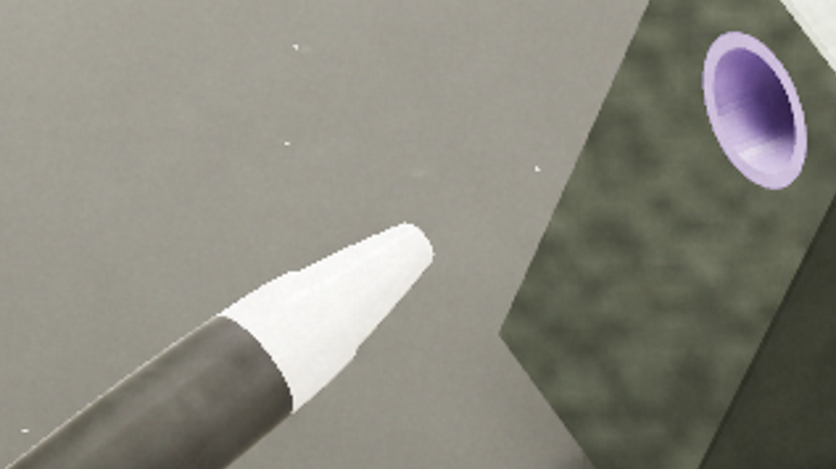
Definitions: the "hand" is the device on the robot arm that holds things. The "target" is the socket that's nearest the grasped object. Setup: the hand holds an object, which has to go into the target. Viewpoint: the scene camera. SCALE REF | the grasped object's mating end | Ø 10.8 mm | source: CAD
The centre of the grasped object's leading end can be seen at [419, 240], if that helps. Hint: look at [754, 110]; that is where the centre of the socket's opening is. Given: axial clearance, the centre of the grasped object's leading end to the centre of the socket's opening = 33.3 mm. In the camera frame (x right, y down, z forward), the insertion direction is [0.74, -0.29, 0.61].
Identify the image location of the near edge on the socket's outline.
[788, 97]
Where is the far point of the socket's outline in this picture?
[720, 123]
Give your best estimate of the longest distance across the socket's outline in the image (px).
132
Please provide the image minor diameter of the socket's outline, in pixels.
73
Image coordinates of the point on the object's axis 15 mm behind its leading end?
[285, 341]
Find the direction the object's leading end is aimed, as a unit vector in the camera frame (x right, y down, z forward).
[0.70, -0.55, 0.46]
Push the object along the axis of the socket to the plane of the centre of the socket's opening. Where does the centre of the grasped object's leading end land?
[726, 124]
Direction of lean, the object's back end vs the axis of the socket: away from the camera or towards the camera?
Away
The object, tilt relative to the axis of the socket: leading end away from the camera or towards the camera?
Towards
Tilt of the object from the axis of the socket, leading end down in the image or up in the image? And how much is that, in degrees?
15 deg up
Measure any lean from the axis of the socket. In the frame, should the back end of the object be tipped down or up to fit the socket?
up
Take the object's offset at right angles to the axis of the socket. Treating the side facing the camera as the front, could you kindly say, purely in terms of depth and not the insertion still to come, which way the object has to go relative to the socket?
Toward the front
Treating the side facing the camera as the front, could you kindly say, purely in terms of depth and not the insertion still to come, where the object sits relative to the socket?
Behind it
